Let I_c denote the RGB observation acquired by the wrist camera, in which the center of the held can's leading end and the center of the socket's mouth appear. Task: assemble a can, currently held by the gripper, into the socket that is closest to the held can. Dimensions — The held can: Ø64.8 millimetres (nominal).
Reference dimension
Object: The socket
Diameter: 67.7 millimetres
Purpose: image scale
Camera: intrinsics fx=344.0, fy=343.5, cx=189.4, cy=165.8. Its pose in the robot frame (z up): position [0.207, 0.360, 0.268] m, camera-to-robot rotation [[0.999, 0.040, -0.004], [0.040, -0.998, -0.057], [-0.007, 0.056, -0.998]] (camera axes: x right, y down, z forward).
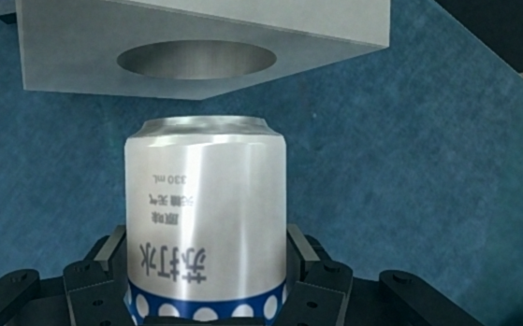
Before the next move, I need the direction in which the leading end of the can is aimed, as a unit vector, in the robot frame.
[-0.05, 1.00, -0.01]
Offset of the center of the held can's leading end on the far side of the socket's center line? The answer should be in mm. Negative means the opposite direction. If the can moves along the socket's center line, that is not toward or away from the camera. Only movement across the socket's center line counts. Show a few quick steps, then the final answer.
Leading end at [204, 121], socket at [196, 64]
Gap along the axis ≈ 25.3 mm
Pushed straight in, it lands at [203, 59]
Its miss has a component of 4.9 px closer to the camera
Scale that way ≈ 0.59 px/mm
Offset = 4.9 / 0.59 = 8.3 mm
So: -8.3
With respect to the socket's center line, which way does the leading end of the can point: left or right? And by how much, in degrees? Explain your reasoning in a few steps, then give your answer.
Leading end at [204, 121]
50 mm back along its center line: [205, 240]
If it were straight, that would be at [204, 240]
The difference has a component of 1.0 px right
At about 2.38 px/mm, that's 1.0 / 2.38 = 0.4 mm
Its back end leans asin(0.4 / 50) = 0° that way
So: 0 degrees
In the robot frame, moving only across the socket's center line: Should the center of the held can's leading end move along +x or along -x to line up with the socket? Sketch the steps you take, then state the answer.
Move right ≈ -3.2 mm, along [1.00, 0.05, 0.02]
Move farther from the camera ≈ 8.4 mm, along [0.02, 0.00, -1.00]
x: -3.2 × 1.0 + 8.4 × 0.02 = -3.0 mm
So: -x
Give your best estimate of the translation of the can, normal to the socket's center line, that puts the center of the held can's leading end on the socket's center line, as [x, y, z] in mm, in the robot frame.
[-3.0, -0.1, -8.5]
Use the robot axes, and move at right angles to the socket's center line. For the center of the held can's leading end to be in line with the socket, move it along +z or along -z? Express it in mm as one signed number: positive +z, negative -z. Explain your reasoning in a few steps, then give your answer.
Move right ≈ -3.2 mm, along [1.00, 0.05, 0.02]
Move farther from the camera ≈ 8.4 mm, along [0.02, 0.00, -1.00]
z: -3.2 × 0.02 + 8.4 × -1.0 = -8.5 mm
So: -8.5
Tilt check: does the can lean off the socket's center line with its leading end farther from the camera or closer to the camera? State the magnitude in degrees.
Farther, 1 degree
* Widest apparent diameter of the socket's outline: 160 px
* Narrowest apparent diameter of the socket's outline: 40 px
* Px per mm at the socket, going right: 2.3
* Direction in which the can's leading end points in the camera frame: [-0.01, -1.00, -0.05]
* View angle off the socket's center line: 77 degrees
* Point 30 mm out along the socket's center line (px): [196, 133]
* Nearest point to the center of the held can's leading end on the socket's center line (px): [196, 122]
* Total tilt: 1 degree
